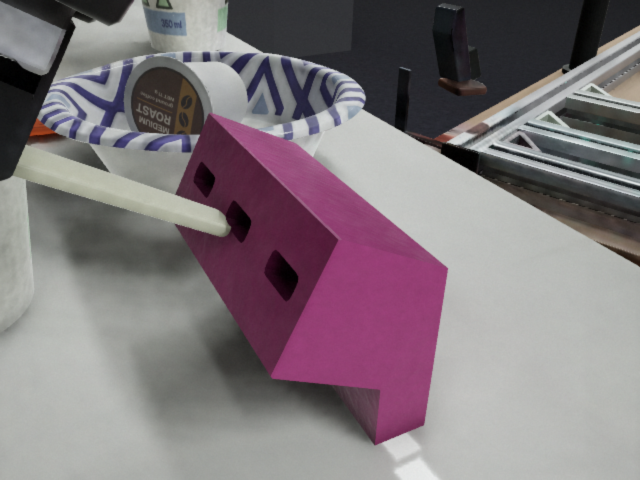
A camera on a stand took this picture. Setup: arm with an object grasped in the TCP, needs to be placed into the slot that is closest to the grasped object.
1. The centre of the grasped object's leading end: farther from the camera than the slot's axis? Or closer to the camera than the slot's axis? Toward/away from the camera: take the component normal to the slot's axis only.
Farther
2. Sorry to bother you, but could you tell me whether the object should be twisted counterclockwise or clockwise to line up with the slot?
Counterclockwise
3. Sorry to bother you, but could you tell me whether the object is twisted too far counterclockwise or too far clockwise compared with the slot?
Clockwise
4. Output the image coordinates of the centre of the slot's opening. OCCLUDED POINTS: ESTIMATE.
[237, 221]
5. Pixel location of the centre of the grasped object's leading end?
[226, 225]
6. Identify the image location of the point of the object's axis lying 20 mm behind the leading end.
[158, 203]
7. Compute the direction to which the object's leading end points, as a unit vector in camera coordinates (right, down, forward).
[0.79, 0.26, 0.55]
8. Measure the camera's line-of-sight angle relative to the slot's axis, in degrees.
62
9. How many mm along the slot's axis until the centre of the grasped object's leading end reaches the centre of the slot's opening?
0.3 mm
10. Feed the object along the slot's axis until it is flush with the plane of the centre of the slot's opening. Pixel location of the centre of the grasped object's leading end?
[227, 225]
